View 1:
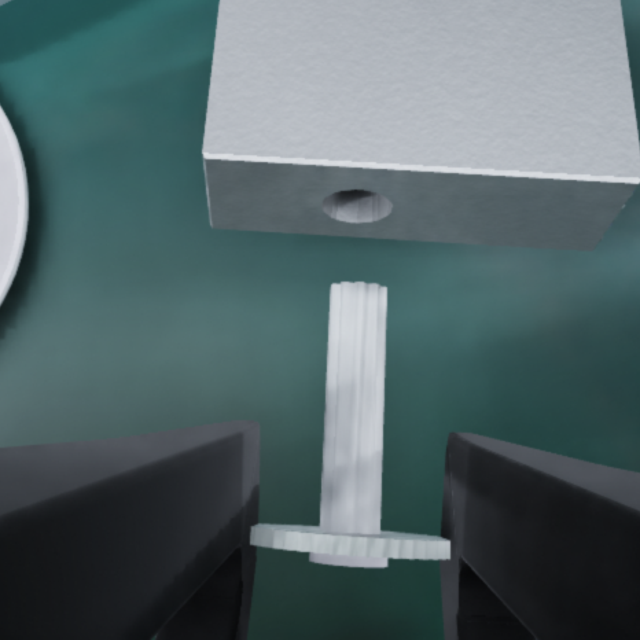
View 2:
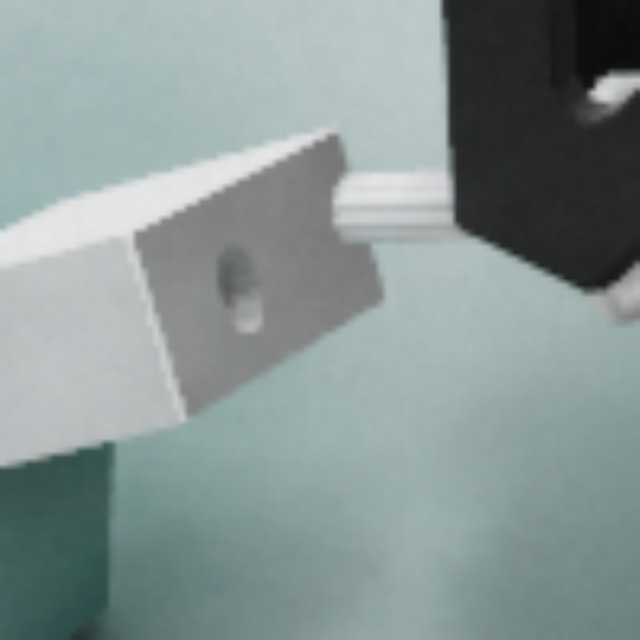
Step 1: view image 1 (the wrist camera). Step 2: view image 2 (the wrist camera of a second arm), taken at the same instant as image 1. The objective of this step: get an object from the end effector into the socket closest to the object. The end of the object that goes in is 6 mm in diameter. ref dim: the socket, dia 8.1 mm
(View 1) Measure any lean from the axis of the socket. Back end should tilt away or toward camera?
toward
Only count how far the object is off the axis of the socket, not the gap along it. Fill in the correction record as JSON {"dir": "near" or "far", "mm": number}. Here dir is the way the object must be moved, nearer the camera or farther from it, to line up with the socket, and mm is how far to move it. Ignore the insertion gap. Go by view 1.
{"dir": "far", "mm": 4.5}
